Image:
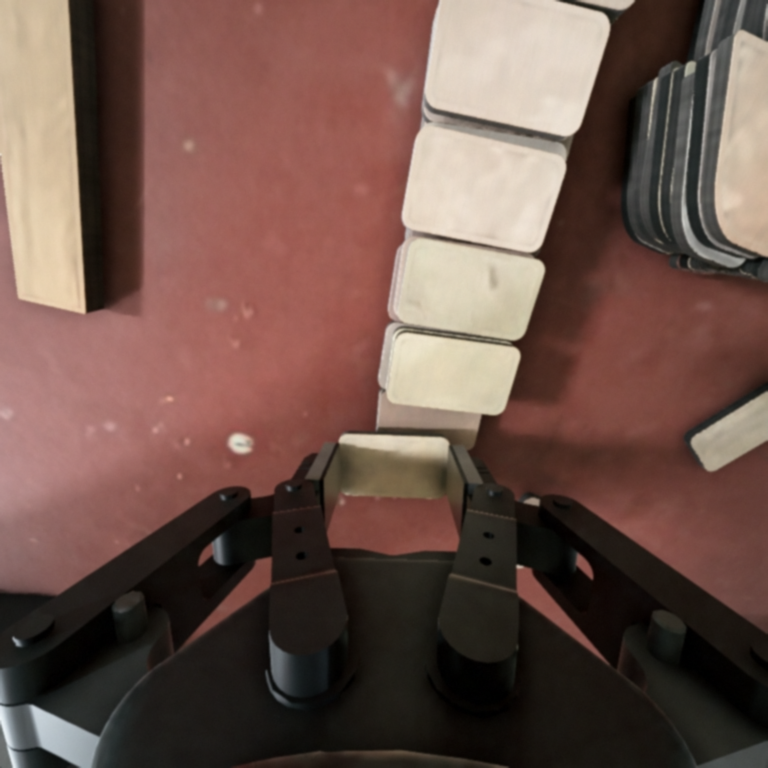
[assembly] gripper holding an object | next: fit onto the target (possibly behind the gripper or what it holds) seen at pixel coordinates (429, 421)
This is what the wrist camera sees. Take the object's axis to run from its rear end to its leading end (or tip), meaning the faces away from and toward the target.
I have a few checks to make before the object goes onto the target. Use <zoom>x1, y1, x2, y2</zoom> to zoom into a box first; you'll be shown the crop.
<zoom>250, 330, 530, 610</zoom>
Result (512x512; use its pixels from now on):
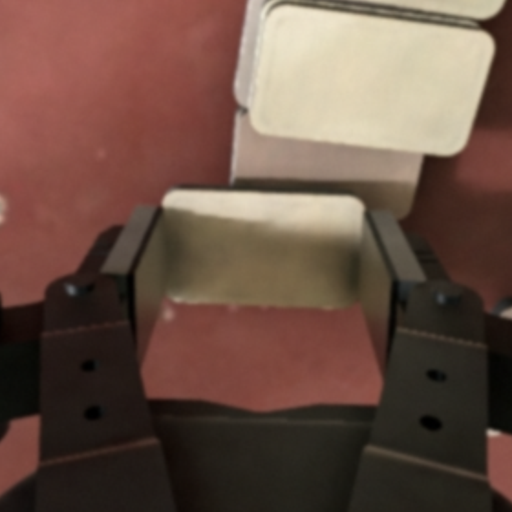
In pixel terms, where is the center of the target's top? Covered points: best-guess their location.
(328, 167)
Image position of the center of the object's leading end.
(262, 242)
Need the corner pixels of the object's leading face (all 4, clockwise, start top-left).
(165, 182), (363, 190), (356, 299), (165, 292)
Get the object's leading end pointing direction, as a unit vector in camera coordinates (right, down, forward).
[0.03, -0.19, 0.98]
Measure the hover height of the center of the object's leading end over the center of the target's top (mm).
12.4
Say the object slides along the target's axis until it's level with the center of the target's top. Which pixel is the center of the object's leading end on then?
(259, 214)
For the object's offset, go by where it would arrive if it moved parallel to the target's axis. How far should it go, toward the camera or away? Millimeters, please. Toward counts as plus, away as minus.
+9.8 mm
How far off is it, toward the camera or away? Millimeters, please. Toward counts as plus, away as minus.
-9.8 mm
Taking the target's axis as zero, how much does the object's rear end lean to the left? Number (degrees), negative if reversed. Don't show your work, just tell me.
1.4
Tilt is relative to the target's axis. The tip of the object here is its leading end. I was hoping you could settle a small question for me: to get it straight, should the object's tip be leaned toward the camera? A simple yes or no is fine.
Yes
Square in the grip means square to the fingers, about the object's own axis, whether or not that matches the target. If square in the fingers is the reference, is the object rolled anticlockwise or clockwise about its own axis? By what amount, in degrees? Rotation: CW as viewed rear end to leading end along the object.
0.9 deg clockwise
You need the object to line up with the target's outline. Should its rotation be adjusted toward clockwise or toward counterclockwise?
It should be adjusted toward clockwise.
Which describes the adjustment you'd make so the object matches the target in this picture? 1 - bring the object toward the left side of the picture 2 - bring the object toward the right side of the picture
2
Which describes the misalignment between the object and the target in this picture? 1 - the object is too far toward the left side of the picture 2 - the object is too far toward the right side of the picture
1
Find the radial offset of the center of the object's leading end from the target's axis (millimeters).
22.1
